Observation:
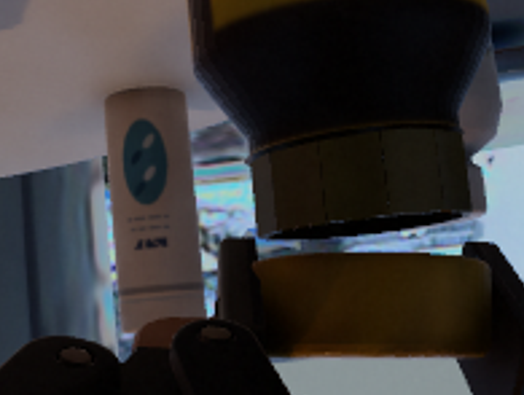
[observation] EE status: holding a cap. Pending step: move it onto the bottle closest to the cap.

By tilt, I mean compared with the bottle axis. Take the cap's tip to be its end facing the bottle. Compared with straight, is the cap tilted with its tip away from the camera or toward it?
It's tilted with its tip away from the camera.

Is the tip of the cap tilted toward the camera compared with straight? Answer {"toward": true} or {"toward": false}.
{"toward": false}

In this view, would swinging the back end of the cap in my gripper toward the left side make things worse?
Yes

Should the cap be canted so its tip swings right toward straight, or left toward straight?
Left

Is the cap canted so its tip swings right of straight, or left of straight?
Right
